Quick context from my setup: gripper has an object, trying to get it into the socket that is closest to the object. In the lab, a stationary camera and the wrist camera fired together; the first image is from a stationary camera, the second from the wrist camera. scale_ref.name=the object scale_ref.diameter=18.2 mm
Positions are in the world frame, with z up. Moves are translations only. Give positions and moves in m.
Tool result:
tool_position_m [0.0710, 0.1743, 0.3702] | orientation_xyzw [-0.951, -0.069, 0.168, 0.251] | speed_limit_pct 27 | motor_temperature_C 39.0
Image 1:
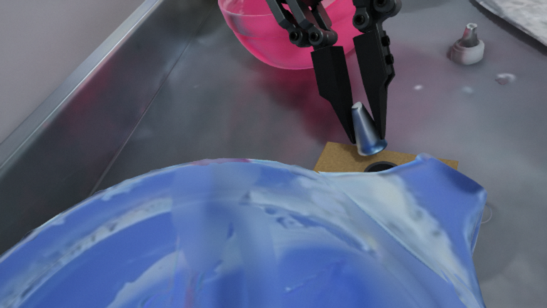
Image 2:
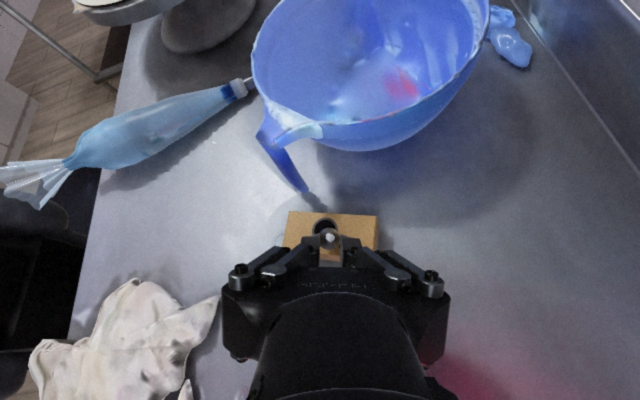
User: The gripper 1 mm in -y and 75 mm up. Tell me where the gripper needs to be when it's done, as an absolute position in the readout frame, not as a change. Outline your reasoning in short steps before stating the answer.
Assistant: Now at [0.0710, 0.1743, 0.3702]
Move by [0.0000, -0.0010, 0.0750]
x: 0.0710 + 0.0000 = 0.0710
y: 0.1743 - 0.0010 = 0.1733
z: 0.3702 + 0.0750 = 0.4452
=> [0.0710, 0.1733, 0.4452]
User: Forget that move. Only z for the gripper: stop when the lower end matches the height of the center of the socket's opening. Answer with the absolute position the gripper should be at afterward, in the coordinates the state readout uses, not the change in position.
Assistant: [0.0710, 0.1743, 0.3579]
